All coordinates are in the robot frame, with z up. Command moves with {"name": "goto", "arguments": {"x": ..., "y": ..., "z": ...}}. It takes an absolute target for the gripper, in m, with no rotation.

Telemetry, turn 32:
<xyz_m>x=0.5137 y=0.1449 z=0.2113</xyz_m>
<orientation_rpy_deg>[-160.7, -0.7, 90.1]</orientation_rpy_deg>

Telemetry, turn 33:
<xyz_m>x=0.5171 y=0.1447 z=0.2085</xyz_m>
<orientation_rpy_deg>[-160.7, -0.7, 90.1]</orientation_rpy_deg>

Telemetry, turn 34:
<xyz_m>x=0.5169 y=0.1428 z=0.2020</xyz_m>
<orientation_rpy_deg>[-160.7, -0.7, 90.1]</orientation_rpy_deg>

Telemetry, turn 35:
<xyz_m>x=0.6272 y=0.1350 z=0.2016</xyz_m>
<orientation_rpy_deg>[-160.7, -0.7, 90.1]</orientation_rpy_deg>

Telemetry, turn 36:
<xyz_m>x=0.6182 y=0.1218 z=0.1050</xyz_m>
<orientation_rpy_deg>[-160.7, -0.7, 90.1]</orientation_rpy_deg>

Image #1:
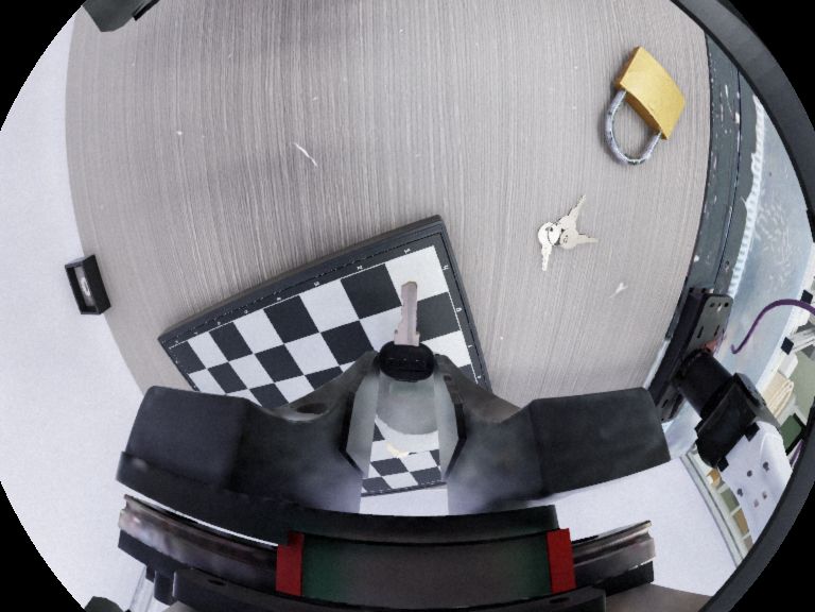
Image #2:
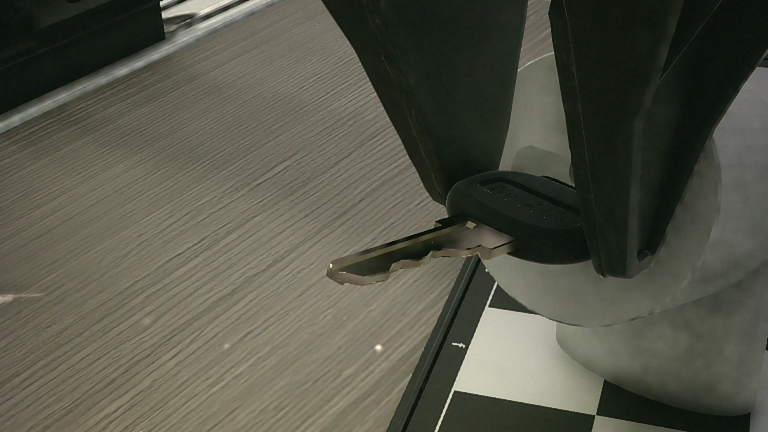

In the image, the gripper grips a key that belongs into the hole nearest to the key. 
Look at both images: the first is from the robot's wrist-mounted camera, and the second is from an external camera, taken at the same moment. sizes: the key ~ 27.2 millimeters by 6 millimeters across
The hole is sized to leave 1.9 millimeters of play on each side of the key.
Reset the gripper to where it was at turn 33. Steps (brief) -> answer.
Now at x=0.6182 y=0.1218 z=0.1050
Move by x=-0.1011 y=0.0229 z=0.1035
x: 0.6182 - 0.1011 = 0.5171
y: 0.1218 + 0.0229 = 0.1447
z: 0.1050 + 0.1035 = 0.2085
So: {"name": "goto", "arguments": {"x": 0.5171, "y": 0.1447, "z": 0.2085}}
